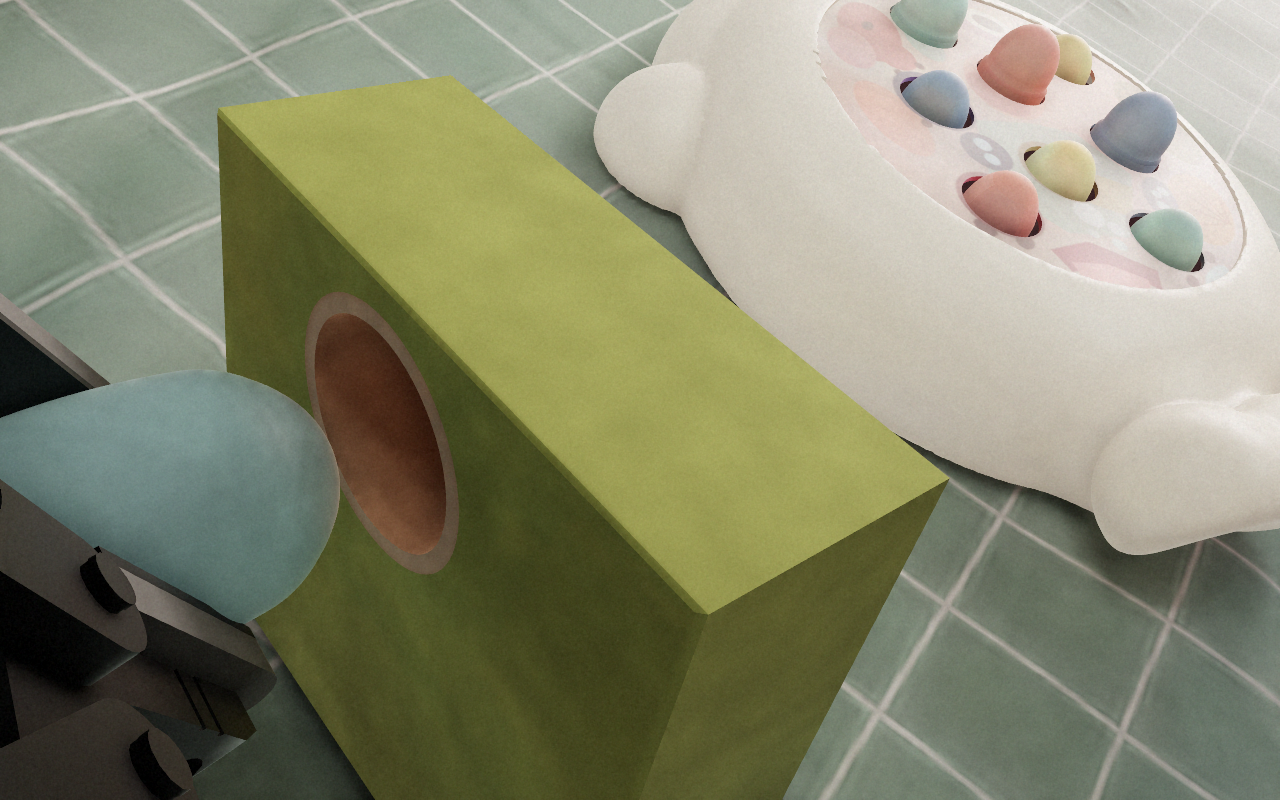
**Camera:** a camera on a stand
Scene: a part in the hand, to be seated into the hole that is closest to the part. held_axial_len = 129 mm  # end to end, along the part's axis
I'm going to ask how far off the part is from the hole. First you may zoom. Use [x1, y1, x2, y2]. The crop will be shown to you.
[0, 50, 590, 640]
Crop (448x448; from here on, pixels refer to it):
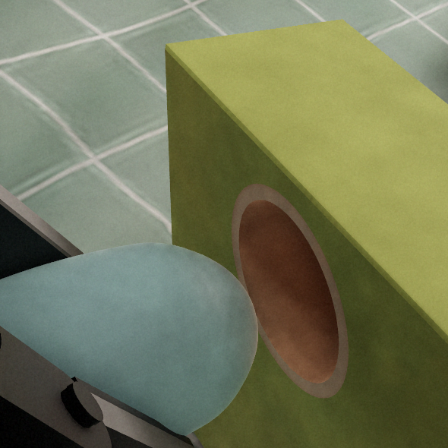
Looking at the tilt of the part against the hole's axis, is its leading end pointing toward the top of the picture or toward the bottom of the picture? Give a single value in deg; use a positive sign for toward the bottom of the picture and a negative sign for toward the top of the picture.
-1
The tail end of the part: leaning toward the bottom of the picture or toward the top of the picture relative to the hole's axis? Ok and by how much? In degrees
down, 1 degree
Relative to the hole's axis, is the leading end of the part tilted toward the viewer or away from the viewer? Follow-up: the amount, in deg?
toward, 1 degree
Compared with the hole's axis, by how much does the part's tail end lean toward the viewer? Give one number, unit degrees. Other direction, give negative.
-1
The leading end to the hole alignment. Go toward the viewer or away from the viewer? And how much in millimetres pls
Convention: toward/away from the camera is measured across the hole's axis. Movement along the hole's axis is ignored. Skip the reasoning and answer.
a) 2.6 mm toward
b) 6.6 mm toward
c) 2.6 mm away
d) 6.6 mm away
a
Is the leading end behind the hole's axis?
yes
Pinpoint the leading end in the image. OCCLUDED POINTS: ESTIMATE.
[248, 305]
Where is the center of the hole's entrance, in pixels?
[285, 292]
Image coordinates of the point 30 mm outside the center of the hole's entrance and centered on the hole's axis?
[102, 356]
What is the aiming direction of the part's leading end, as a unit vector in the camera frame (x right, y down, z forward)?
[0.76, -0.30, 0.58]
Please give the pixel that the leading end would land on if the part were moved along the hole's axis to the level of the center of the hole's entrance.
[279, 294]
